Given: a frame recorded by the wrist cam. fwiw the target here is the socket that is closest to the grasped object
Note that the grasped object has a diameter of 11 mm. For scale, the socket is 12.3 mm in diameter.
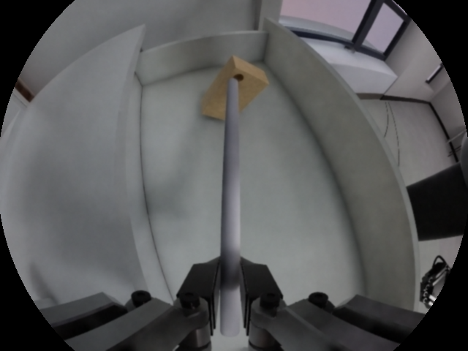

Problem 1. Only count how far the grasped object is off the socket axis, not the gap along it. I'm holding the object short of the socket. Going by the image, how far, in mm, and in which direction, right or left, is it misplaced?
7 mm, left
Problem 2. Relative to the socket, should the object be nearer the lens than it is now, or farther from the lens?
Farther
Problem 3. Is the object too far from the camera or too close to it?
Too close to the camera, by 5 mm.
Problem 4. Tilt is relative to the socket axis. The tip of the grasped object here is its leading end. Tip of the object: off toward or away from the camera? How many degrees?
Away, 9°
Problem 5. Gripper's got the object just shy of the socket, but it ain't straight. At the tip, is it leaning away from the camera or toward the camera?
Away
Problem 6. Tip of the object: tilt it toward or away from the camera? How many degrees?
Toward, 9°
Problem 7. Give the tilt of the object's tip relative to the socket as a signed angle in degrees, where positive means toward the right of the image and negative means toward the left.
+6°
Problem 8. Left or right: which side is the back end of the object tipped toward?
Left
